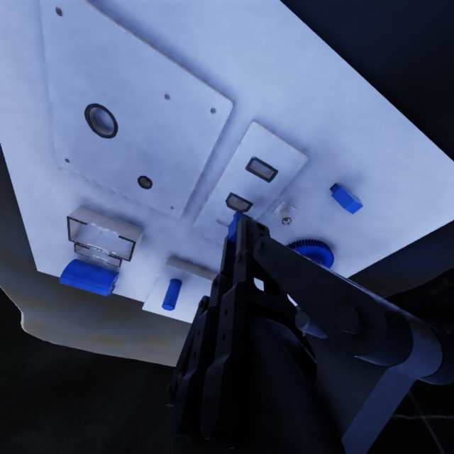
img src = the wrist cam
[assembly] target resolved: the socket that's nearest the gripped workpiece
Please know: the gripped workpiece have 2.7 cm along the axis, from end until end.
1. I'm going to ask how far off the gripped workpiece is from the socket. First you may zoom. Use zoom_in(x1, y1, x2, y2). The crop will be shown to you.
zoom_in(180, 150, 280, 250)
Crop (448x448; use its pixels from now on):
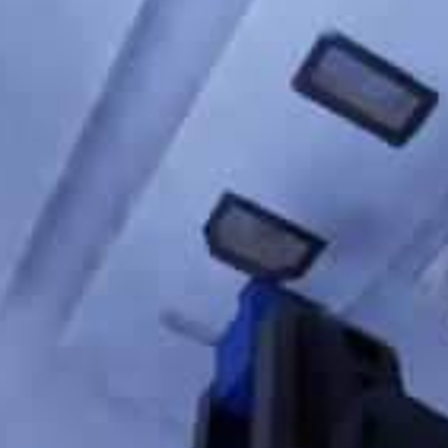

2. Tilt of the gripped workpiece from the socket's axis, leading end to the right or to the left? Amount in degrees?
3° left

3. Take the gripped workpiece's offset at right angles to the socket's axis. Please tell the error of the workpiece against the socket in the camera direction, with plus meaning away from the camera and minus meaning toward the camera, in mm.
+3.2 mm

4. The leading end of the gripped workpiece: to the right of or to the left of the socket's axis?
Right
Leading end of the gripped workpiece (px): (280, 305)
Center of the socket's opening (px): (259, 243)
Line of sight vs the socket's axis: 33°
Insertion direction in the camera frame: [0.07, -0.65, 0.76]
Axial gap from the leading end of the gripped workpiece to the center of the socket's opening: 16.4 mm
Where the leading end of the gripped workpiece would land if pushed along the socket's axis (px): (281, 256)
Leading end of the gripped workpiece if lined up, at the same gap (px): (257, 291)
